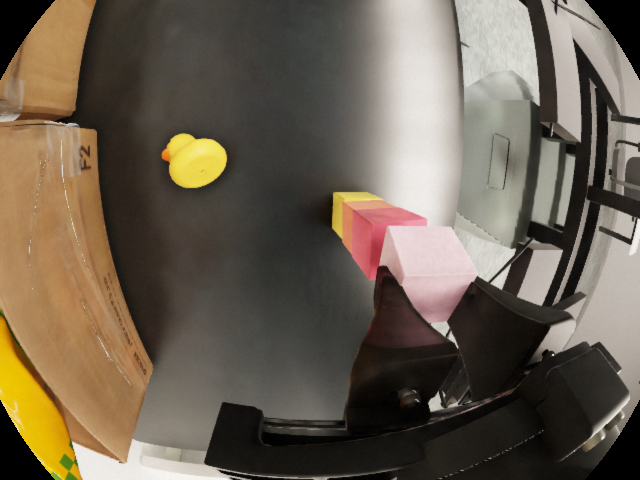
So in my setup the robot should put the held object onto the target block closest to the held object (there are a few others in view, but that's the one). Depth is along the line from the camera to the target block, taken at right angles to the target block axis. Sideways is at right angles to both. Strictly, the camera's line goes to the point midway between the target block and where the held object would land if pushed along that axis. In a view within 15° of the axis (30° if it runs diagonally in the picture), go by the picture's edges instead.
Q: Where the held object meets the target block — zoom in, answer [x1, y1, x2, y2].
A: [320, 150, 500, 330]
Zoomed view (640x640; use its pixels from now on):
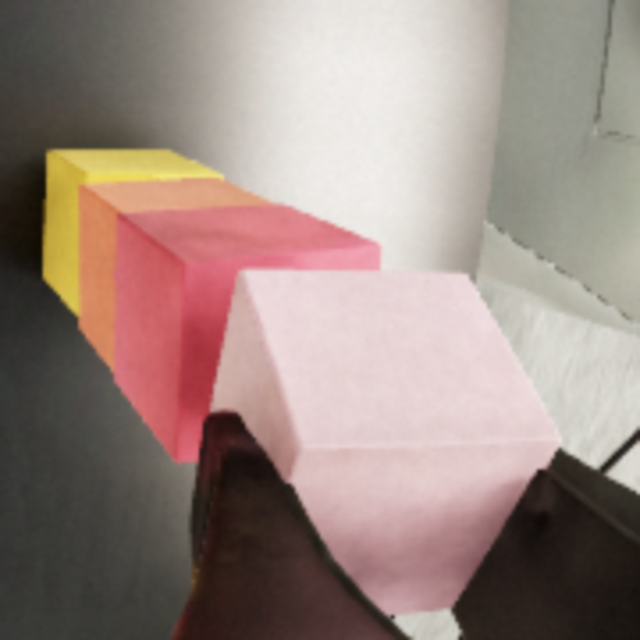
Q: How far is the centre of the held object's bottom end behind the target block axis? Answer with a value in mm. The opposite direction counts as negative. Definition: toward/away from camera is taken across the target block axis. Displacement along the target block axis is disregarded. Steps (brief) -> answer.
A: Leading end at (330, 364), target block at (282, 355)
Gap along the axis ≈ 14.2 mm
Pushed straight on, it lands at (285, 331)
Its miss has a component of 12.1 px toward the viewer
Scale that way ≈ 4.89 px/mm
Offset = 12.1 / 4.89 = 2.5 mm
Final answer: -2.5
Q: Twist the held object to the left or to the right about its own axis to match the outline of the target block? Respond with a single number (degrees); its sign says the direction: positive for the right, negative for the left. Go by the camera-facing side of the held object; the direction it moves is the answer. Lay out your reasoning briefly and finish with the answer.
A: Across its leading end, its midline runs from (217, 364) to (433, 363)
Matched to the target block, that would run from (217, 363) to (433, 363)
So it's rolled about 0°
Final answer: 0
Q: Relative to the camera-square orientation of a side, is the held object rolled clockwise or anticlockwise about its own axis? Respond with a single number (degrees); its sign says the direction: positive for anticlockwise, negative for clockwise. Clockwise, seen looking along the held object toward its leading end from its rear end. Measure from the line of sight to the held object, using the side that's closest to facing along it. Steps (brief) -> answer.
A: Across its leading end, its midline runs from (217, 364) to (433, 363)
Square to the camera, that would run from (223, 408) to (436, 318)
So it's rolled about 30° clockwise
Final answer: -30
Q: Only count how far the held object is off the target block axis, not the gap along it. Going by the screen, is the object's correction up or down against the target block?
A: The correction is down on the screen.
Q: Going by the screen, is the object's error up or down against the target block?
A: The error is up on the screen.
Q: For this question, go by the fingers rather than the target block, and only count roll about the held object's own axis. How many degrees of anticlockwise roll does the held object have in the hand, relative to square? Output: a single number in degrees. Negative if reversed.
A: 0
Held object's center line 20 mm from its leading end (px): (368, 463)
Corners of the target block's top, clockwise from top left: (184, 257), (386, 243), (361, 436), (172, 468)
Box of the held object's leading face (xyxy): [199, 264, 467, 448]
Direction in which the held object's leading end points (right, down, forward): [0.02, -0.62, 0.79]
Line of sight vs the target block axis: 37°
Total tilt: 22°
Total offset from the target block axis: 4.3 mm
